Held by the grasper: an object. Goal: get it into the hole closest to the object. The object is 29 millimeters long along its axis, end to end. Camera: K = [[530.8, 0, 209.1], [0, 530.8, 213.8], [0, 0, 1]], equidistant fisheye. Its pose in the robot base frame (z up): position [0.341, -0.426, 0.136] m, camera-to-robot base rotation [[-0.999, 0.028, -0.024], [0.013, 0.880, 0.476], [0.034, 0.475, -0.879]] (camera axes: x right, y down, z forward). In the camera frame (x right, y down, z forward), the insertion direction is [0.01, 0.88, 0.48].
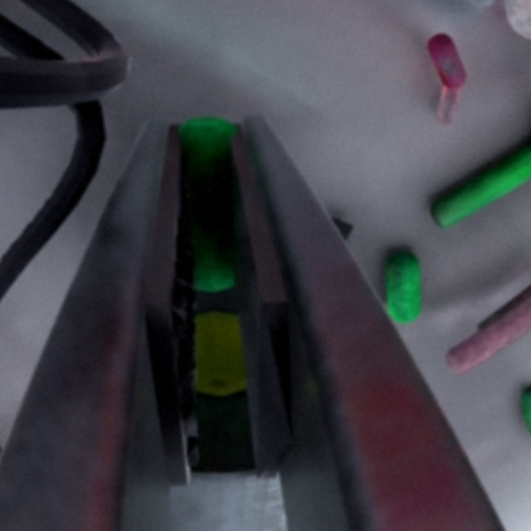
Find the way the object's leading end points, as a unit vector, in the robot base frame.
[-0.02, 1.00, 0.08]
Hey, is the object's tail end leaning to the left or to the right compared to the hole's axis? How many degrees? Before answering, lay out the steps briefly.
Leading end at (212, 282)
20 mm back along its center line: (208, 174)
If it were straight, that would be at (211, 177)
The difference has a component of 3.4 px to the left
At about 6.35 px/mm, that's 3.4 / 6.35 = 0.5 mm
Its tail end leans asin(0.5 / 20) = 1° that way, so its leading end points to the right
Answer: left, 1°
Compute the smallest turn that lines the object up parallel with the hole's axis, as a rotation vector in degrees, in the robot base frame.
[-4, 0, -1]
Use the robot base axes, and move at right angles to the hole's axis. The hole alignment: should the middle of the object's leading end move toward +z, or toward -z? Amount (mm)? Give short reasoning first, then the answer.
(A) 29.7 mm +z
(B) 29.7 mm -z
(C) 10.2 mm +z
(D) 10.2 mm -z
Move to the right ≈ 0.7 mm, along [-1.00, 0.00, 0.04]
Move away from the viewer ≈ -10.2 mm, along [-0.04, 0.00, -1.00]
z: 0.7 × 0.04 + -10.2 × -1.0 = 10.2 mm
Answer: C
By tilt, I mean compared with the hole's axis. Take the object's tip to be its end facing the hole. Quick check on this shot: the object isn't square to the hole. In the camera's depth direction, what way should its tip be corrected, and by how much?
Away from the camera, 4°
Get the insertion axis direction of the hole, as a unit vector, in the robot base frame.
[0.00, 1.00, 0.00]
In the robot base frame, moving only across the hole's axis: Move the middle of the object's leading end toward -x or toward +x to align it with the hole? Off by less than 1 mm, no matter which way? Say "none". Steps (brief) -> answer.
Move to the right ≈ 0.7 mm, along [-1.00, 0.00, 0.04]
Move away from the viewer ≈ -10.2 mm, along [-0.04, 0.00, -1.00]
x: 0.7 × -1.0 + -10.2 × -0.04 = -0.3 mm
Answer: none
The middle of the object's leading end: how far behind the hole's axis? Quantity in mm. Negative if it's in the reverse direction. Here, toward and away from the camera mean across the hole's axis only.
10.2
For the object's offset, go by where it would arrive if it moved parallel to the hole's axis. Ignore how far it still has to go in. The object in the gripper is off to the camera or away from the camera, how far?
Away from the camera, 10.2 mm.
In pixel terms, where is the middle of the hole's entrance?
(217, 350)
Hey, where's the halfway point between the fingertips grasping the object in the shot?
(208, 190)
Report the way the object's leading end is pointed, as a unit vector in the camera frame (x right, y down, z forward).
[0.04, 0.91, 0.41]
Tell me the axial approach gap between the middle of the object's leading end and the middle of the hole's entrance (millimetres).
6.7 mm
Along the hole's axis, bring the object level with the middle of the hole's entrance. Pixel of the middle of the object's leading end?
(213, 312)
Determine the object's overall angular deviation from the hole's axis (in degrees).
5°
